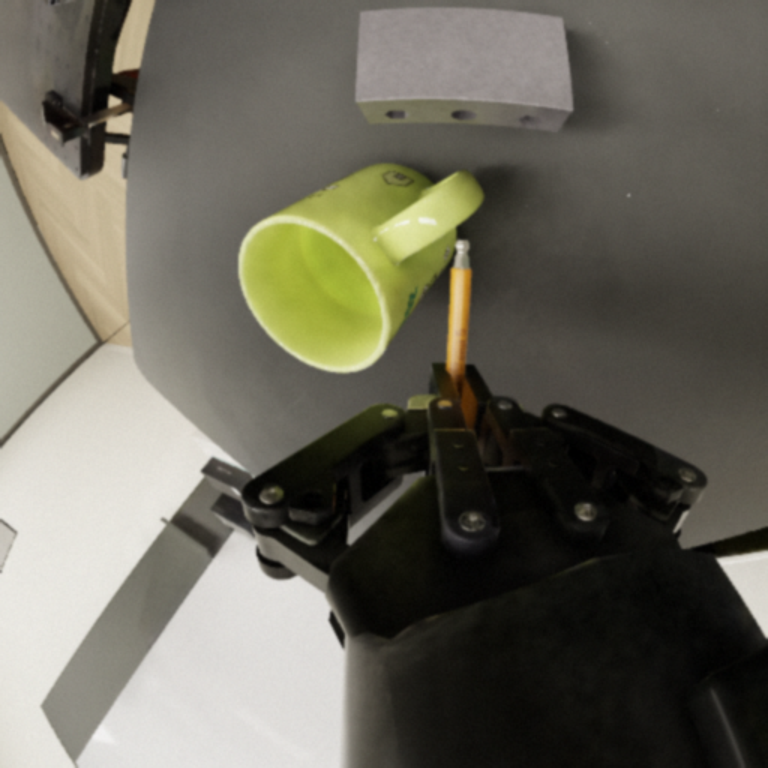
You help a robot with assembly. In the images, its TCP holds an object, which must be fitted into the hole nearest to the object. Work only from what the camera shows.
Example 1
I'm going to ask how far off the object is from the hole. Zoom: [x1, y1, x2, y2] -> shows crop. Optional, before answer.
[280, 50, 570, 340]
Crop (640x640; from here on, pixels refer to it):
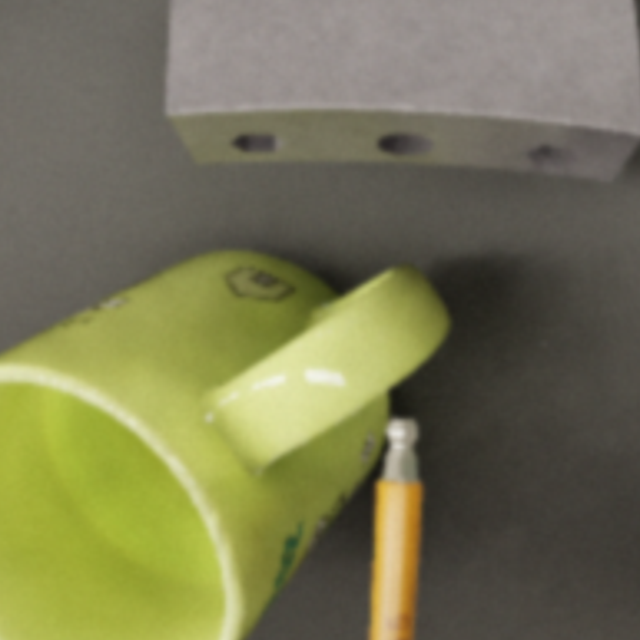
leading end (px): [402, 418]
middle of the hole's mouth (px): [405, 144]
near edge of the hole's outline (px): [405, 133]
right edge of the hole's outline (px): [434, 145]
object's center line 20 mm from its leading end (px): [398, 531]
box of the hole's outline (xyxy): [376, 133, 434, 155]
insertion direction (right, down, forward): [0.02, -0.96, -0.27]
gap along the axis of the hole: 51.1 mm
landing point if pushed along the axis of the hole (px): [405, 148]
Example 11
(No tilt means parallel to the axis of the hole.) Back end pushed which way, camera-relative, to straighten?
Toward the camera.
